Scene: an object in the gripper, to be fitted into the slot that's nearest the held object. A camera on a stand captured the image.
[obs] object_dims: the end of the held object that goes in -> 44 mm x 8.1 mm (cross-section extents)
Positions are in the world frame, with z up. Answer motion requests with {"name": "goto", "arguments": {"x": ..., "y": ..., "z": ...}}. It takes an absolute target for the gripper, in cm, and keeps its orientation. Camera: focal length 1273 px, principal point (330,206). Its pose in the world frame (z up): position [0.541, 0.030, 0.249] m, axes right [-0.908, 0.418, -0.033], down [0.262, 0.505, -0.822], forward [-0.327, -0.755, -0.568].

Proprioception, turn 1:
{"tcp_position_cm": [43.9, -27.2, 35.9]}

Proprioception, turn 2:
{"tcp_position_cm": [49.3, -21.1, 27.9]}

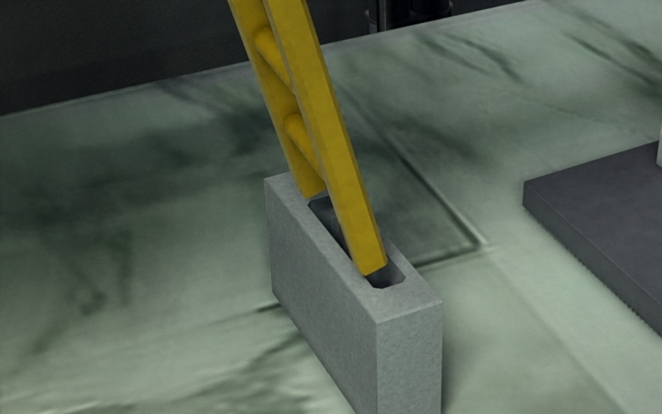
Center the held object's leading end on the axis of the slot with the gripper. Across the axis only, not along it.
{"name": "goto", "arguments": {"x": 49.0, "y": -20.9, "z": 27.9}}
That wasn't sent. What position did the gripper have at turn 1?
[43.9, -27.2, 35.9]
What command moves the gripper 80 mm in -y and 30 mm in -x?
{"name": "goto", "arguments": {"x": 46.3, "y": -29.1, "z": 27.9}}
